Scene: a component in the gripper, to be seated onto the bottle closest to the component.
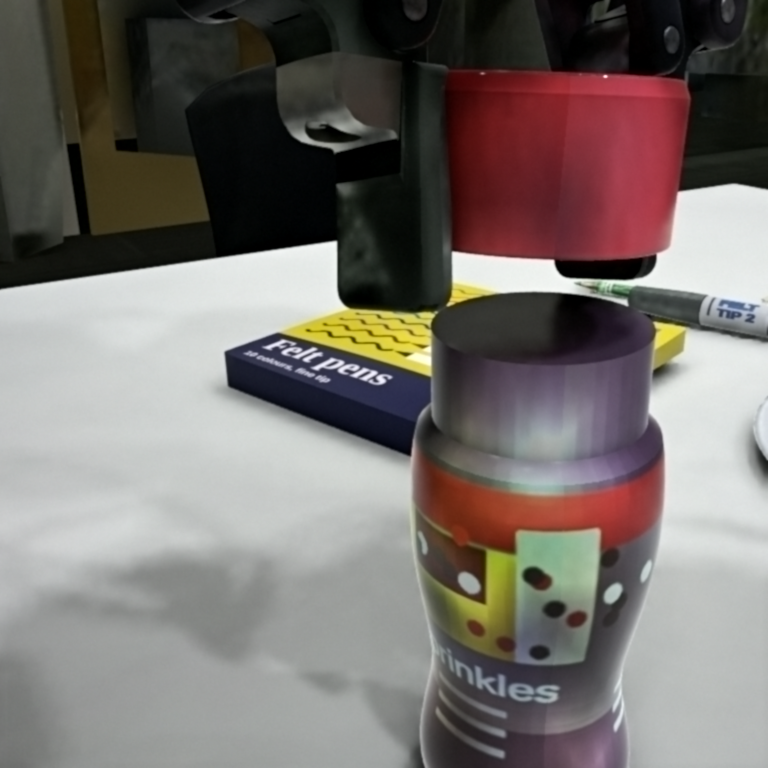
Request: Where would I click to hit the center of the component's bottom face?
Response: (525,236)
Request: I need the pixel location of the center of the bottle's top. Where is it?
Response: (541,323)
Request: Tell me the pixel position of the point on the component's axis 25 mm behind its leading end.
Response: (537,90)
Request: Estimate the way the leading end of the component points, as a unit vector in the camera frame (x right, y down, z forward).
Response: [-0.03, 0.95, 0.30]
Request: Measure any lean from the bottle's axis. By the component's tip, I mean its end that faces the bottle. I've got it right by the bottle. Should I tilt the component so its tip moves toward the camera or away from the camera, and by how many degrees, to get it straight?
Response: Tip away from the camera, 5°
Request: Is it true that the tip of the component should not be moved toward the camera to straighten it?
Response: Yes
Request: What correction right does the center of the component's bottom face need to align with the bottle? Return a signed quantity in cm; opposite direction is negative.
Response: +0.37
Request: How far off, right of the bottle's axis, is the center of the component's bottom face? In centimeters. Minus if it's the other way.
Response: -0.37
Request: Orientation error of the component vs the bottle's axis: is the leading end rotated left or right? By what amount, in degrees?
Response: left, 2 degrees
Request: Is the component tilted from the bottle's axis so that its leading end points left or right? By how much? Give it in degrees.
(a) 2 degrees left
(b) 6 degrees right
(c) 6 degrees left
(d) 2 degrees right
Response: a
